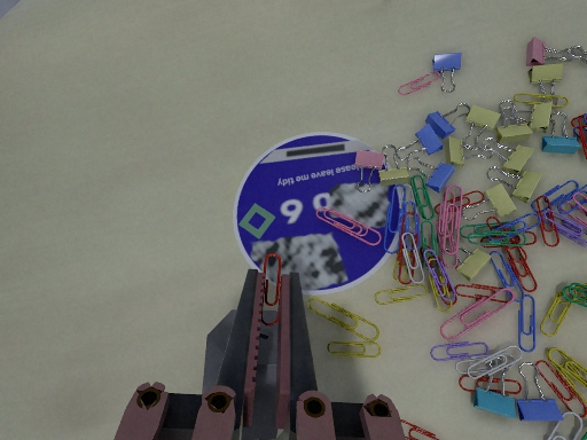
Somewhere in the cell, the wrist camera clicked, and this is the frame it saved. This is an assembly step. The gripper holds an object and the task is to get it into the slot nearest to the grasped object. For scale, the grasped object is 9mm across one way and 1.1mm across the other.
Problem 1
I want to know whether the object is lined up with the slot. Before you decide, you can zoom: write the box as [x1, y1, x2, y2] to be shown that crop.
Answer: [170, 190, 370, 390]
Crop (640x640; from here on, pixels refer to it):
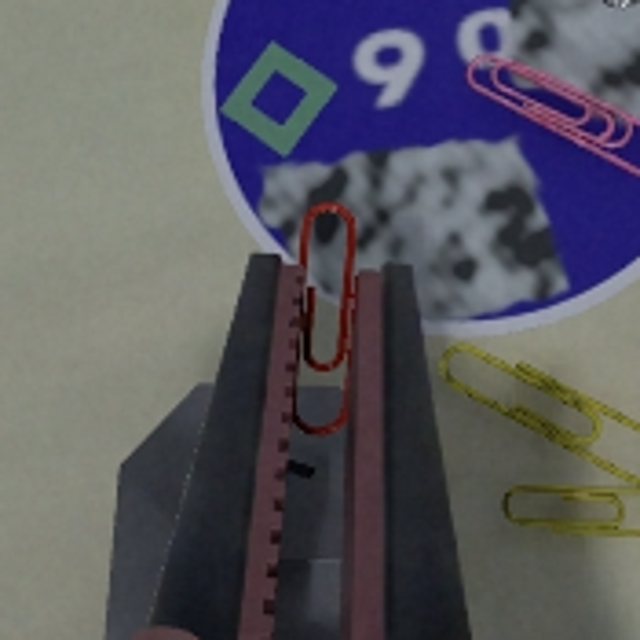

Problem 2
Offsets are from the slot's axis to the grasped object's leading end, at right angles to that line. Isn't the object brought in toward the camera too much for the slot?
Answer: Yes

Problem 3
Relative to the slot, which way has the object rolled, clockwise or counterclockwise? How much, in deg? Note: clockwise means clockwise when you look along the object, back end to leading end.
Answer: counterclockwise, 22°

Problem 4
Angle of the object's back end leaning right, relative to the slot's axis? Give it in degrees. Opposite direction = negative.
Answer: -3

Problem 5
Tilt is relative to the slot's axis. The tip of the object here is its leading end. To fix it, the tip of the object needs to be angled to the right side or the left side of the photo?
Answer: It needs to be angled to the left side.

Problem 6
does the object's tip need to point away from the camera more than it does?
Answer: yes

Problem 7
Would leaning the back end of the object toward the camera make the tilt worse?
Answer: No

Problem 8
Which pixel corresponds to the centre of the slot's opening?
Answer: [281, 462]

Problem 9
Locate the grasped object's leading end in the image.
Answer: [316, 435]

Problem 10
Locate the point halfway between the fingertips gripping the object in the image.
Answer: [325, 329]

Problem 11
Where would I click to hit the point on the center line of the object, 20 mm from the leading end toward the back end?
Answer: [328, 298]

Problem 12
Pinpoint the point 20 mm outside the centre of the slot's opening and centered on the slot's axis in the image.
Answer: [297, 349]

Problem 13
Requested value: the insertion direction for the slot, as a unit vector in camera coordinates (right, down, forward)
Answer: [-0.15, 0.93, 0.33]

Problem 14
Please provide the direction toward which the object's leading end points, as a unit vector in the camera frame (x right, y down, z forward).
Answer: [-0.09, 0.98, 0.17]

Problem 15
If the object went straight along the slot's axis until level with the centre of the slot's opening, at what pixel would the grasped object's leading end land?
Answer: [304, 517]

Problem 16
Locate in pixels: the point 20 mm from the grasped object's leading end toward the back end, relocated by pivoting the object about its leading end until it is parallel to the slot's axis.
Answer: [335, 310]
